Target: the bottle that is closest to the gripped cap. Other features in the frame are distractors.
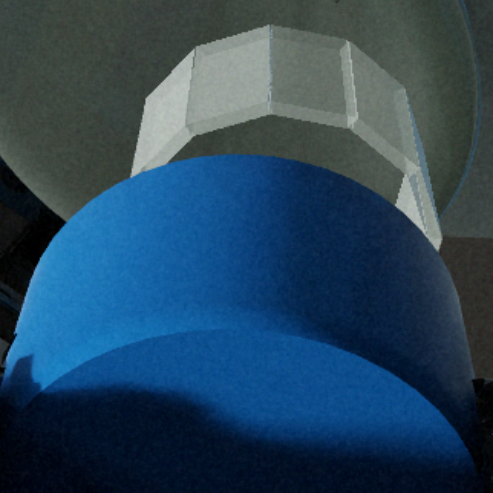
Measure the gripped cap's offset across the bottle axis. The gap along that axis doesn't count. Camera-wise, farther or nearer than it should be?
Nearer
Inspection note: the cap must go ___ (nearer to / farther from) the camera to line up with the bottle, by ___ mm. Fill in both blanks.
Farther from, 2.1 mm
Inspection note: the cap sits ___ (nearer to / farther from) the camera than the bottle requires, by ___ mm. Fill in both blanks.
Nearer to, 2.1 mm
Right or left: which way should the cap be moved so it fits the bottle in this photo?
right
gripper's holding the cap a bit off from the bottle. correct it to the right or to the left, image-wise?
to the right
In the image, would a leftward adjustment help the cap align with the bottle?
No
